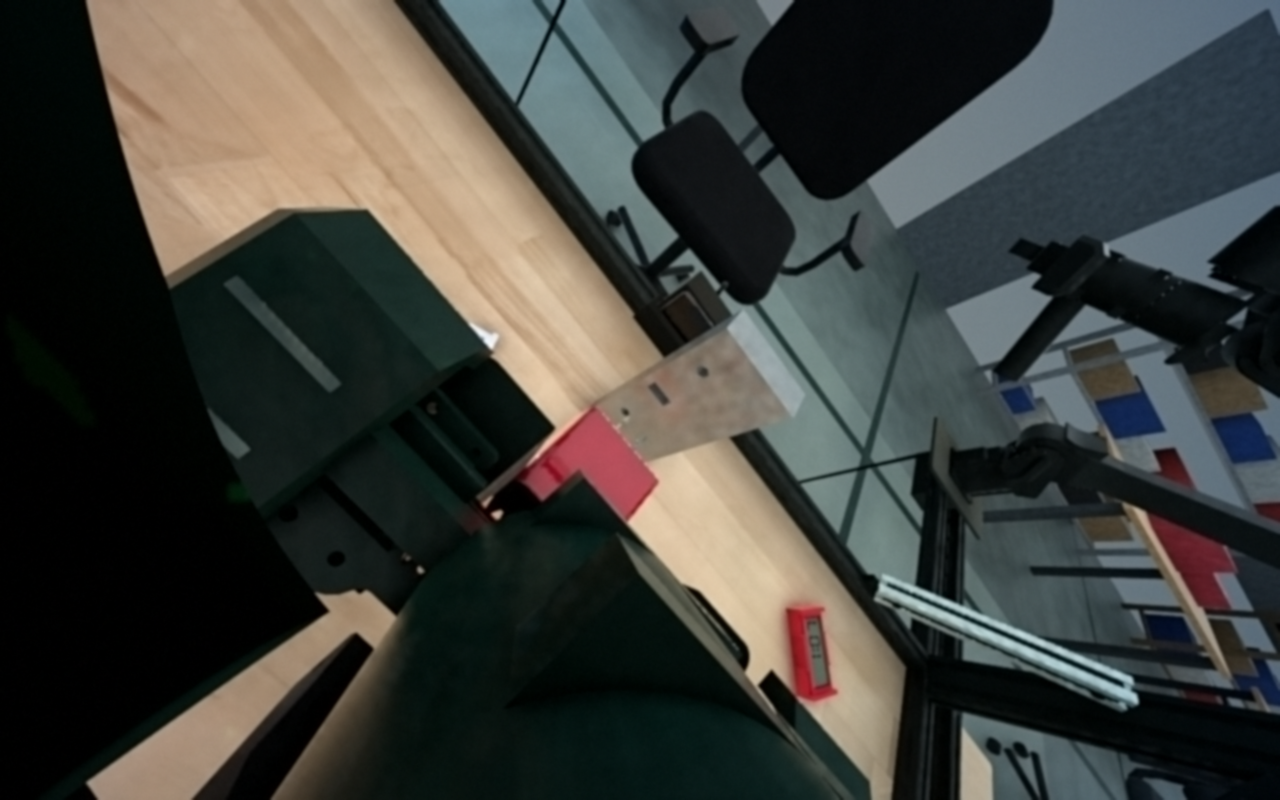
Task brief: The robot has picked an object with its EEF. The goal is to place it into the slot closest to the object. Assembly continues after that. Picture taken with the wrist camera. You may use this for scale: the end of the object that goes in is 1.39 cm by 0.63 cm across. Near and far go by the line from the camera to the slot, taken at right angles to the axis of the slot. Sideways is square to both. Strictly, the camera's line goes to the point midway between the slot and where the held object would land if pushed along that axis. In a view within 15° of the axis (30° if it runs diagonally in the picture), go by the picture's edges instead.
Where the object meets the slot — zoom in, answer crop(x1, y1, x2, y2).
crop(560, 330, 720, 490)
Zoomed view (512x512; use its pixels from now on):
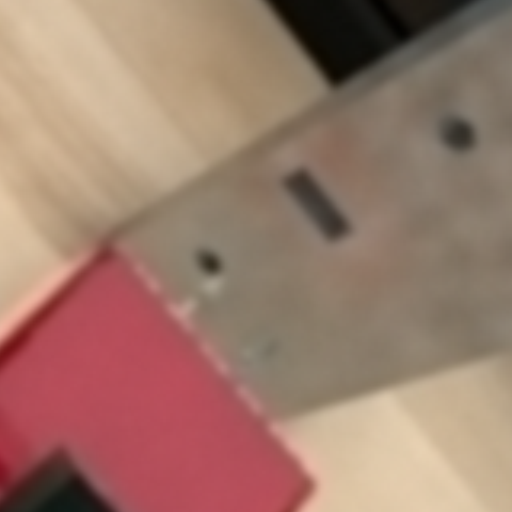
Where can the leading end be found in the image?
(243, 312)
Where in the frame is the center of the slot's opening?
(317, 205)
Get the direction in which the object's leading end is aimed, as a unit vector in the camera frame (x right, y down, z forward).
[0.59, -0.60, 0.54]
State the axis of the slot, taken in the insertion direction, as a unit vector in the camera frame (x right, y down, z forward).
[0.53, -0.57, 0.63]
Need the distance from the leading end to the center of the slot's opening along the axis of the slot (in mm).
29.4 mm
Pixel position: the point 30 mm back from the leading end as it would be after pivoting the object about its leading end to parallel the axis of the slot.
(130, 441)
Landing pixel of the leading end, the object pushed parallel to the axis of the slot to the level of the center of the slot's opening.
(335, 207)
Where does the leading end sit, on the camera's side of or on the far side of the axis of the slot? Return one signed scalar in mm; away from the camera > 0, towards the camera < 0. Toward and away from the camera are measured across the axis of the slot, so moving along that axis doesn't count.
-2.8
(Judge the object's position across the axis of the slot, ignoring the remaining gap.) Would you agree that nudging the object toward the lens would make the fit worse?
Yes
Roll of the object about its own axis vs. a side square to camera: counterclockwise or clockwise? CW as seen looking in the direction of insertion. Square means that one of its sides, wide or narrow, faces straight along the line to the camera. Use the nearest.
Clockwise
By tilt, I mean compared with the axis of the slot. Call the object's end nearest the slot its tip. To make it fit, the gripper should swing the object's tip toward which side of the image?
Left
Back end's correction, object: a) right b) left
a
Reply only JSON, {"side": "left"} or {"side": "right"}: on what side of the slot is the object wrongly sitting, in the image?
{"side": "right"}
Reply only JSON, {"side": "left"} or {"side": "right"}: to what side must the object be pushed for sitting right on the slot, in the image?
{"side": "left"}
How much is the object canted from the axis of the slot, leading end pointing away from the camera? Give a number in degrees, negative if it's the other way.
-6
